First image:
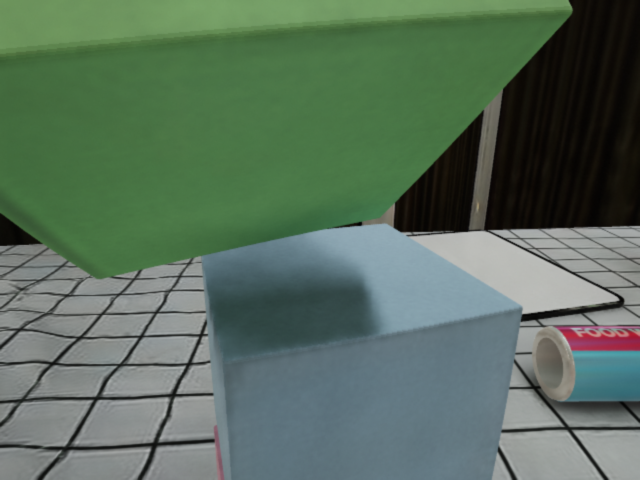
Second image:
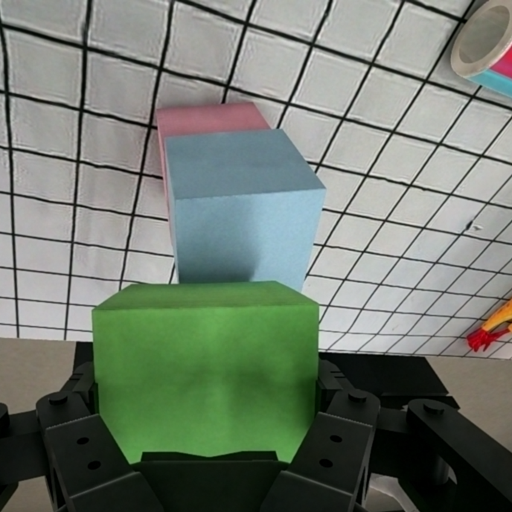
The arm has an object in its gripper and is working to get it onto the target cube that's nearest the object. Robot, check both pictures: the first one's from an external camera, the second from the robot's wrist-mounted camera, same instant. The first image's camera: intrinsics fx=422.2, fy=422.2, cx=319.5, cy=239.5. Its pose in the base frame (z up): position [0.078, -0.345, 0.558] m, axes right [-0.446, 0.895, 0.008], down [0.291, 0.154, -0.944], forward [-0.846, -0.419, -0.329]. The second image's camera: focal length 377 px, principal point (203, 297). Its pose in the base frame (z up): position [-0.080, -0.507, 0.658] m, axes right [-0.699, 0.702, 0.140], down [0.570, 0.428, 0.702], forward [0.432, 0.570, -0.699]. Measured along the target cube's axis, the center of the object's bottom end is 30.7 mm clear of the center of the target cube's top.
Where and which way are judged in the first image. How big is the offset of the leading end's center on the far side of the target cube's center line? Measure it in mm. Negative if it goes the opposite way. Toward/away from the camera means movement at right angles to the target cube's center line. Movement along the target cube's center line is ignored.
-38.8

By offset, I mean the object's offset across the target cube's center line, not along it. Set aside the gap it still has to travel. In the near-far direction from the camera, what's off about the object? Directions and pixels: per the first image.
It's too near the camera.

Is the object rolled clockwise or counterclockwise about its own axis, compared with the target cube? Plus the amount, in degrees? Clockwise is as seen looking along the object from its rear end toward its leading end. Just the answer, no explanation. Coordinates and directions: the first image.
clockwise, 2°

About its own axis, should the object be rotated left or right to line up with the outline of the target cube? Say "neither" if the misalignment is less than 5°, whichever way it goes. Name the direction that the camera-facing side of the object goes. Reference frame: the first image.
neither

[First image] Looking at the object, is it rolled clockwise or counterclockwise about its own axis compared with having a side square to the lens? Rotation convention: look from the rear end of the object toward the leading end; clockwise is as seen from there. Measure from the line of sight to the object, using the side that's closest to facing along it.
counterclockwise

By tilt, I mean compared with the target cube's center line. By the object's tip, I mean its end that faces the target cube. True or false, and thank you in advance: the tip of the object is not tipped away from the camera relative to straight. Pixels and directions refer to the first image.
True

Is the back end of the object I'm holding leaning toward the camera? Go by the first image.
No.

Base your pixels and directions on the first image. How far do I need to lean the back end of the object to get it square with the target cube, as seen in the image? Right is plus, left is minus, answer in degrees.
15°

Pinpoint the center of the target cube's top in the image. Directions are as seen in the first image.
(333, 267)

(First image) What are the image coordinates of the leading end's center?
(261, 191)

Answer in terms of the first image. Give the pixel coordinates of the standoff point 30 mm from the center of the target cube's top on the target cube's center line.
(335, 161)

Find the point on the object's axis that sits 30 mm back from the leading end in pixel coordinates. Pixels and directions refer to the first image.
(223, 49)

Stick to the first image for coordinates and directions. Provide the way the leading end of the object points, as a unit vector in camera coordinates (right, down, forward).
[0.27, 0.93, -0.24]

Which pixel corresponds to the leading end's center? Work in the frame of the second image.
(204, 350)

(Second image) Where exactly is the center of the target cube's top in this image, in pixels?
(246, 257)

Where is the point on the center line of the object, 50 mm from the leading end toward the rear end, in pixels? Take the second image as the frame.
(207, 387)

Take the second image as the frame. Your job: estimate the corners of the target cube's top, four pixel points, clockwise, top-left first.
(172, 201), (328, 188), (301, 299), (180, 312)

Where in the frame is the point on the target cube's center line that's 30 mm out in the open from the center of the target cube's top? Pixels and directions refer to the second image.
(260, 299)

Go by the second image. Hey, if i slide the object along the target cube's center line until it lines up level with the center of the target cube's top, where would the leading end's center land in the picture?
(197, 306)

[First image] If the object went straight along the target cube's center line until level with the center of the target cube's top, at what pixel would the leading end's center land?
(267, 344)

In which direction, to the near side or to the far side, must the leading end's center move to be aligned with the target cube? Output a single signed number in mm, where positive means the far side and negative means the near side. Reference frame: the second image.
-26.6

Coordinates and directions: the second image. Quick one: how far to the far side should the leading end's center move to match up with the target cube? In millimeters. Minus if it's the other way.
-26.6
